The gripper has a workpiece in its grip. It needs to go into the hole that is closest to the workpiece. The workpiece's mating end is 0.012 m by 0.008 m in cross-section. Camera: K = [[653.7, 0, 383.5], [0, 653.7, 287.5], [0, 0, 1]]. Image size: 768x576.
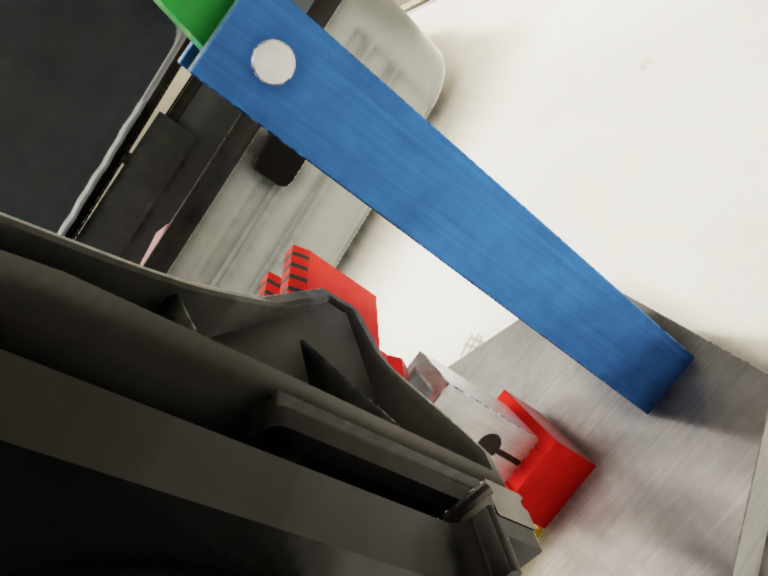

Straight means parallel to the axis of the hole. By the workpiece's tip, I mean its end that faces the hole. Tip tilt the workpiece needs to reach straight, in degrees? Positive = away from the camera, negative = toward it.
+5°
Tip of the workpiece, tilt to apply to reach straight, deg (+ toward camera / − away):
-5°
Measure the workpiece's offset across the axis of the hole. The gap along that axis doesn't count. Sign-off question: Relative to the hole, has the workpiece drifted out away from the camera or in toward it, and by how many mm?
Out away from the camera, 3 mm
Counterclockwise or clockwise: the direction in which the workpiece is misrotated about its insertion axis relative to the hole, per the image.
clockwise
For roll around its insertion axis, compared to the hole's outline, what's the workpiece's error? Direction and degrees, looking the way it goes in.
Clockwise 20°
